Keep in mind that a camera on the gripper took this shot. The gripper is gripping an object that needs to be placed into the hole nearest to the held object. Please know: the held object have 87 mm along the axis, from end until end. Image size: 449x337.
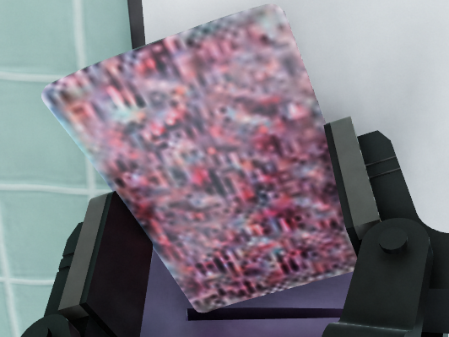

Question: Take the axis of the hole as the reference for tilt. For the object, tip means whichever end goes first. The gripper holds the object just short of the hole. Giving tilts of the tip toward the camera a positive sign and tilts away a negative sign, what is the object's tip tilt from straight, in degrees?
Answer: -10°
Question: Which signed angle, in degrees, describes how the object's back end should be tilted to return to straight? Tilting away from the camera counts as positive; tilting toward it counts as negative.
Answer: +10°
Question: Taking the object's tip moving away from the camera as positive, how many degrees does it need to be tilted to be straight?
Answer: -10°
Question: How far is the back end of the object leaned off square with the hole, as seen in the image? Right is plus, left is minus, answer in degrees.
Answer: -20°
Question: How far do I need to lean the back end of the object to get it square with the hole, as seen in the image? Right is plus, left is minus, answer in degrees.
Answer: 20°
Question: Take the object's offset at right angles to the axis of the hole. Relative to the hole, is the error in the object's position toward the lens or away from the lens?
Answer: Toward the lens
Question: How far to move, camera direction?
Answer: 2 mm away from the camera.
